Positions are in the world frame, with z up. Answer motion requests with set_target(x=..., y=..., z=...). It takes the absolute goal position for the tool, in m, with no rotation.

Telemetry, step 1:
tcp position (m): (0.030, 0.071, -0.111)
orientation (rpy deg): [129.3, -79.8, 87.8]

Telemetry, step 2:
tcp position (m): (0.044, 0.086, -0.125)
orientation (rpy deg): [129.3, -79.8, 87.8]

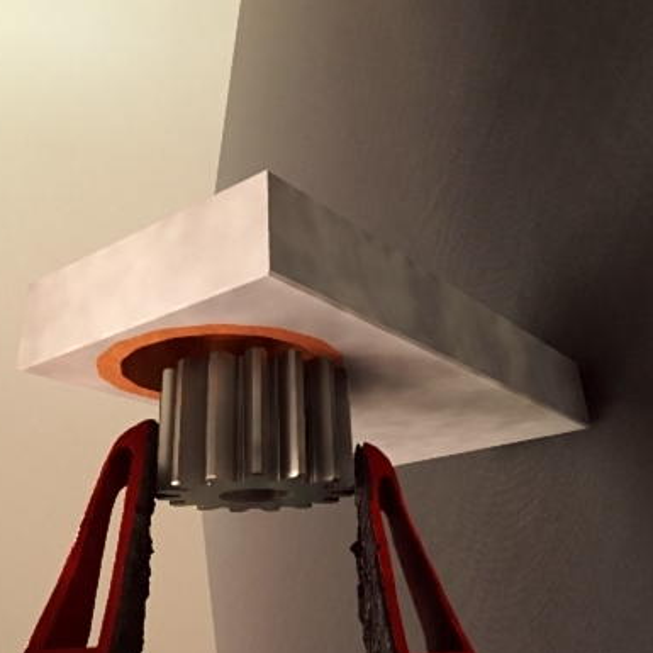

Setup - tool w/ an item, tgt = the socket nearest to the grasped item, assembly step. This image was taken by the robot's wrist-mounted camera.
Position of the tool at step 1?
(0.030, 0.071, -0.111)
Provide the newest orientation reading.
[129.3, -79.8, 87.8]
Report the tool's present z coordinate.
-0.125 m
